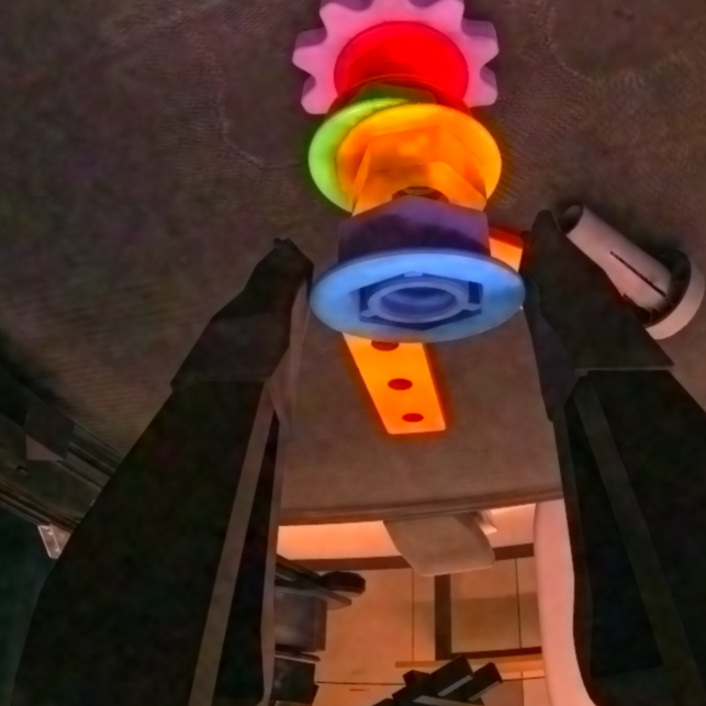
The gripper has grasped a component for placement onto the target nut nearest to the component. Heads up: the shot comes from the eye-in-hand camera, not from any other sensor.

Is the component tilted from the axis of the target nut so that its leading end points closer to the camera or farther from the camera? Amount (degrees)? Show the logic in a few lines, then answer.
If it were straight, the component would be seen about 49° from end-on
It's seen about 61° from end-on
Its back end leans 61 - 49 = 12° farther from the camera, so its leading end points closer to the camera
So: 12° closer
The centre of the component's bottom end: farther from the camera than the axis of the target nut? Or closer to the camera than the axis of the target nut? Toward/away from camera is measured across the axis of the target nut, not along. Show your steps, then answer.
Leading end at (415, 237), target nut at (418, 210)
Gap along the axis ≈ 15.3 mm
Pushed straight on, it lands at (415, 174)
Its miss has a component of 35.5 px closer to the camera
Scale that way ≈ 3.7 px/mm
Offset = 35.5 / 3.7 = 9.6 mm
So: Closer
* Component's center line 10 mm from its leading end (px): (417, 291)
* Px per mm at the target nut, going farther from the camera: 3.5
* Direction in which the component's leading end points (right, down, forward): [-0.03, -0.85, 0.52]
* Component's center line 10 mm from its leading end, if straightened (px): (415, 285)
